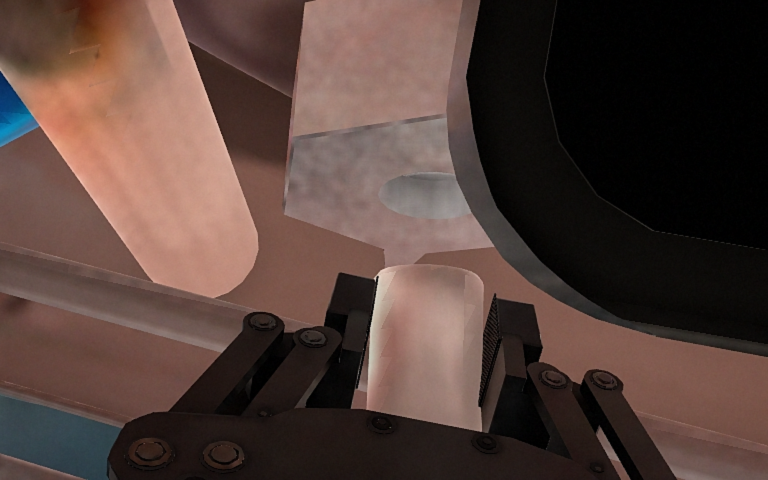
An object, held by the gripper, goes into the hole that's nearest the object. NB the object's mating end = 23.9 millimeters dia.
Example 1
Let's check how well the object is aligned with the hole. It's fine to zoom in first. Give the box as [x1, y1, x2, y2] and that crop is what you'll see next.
[310, 60, 700, 450]
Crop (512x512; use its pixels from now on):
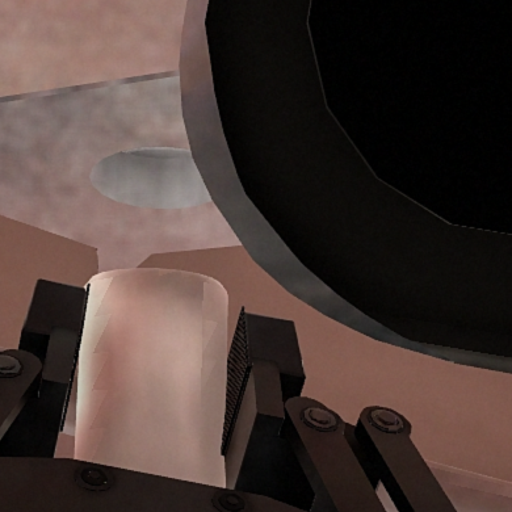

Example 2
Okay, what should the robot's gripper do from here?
Swing the object's tail end 7 deg to the near side, pivoting on its leading end. Move the object 0.7 mm right. Then guide it straight in.

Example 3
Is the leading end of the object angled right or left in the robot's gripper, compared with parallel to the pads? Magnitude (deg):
Left, 7 deg

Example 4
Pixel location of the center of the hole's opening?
(161, 179)

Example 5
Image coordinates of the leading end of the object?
(155, 283)

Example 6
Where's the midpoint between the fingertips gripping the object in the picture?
(156, 330)

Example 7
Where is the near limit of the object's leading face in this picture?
(155, 266)

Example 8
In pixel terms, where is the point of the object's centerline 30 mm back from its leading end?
(148, 467)

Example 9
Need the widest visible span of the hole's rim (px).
145 px

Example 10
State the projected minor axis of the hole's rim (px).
62 px

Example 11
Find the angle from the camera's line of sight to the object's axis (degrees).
77 deg

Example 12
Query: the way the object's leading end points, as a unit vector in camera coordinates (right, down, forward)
[0.05, -0.96, 0.26]

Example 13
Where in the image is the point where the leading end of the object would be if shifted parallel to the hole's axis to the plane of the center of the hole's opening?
(157, 179)
